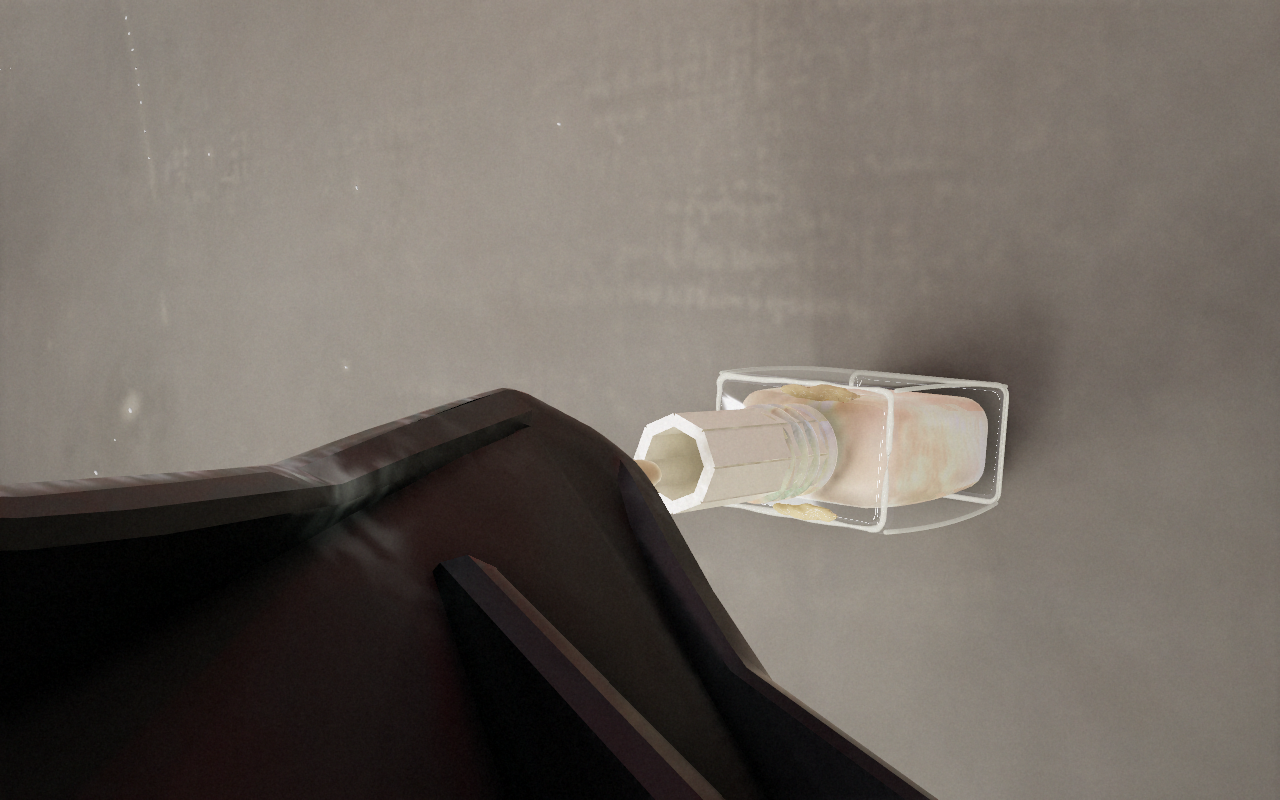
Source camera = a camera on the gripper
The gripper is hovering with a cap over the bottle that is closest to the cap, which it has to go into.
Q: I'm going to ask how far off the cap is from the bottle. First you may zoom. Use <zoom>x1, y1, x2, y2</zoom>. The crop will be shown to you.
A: <zoom>600, 380, 730, 510</zoom>
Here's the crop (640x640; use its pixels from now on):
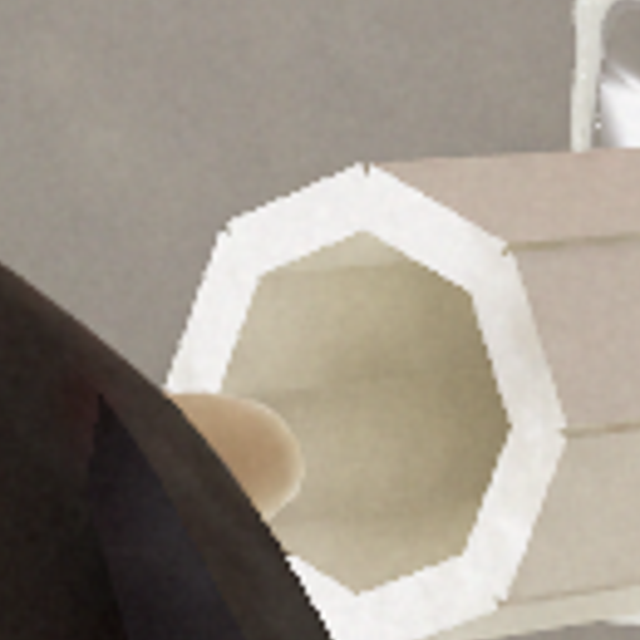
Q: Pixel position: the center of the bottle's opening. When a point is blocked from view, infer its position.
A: (362, 412)
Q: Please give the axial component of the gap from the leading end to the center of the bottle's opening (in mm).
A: 5.3
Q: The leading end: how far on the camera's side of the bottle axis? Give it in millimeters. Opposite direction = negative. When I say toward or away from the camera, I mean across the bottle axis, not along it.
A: 0.5
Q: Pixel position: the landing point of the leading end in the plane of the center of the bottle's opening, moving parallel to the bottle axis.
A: (381, 420)
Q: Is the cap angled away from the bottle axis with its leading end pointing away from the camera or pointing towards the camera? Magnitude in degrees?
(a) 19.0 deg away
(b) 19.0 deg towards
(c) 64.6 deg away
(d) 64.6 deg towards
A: a
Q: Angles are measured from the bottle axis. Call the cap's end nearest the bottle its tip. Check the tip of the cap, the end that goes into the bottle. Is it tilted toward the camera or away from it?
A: Away from it
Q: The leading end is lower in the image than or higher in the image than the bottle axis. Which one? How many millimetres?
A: 0.2 mm lower
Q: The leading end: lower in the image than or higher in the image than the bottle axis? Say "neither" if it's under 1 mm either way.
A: neither
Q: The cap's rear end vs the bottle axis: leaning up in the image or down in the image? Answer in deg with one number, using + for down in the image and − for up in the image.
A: 8.1
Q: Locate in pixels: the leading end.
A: (238, 438)
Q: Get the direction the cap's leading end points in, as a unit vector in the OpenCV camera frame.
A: [0.31, -0.13, 0.94]
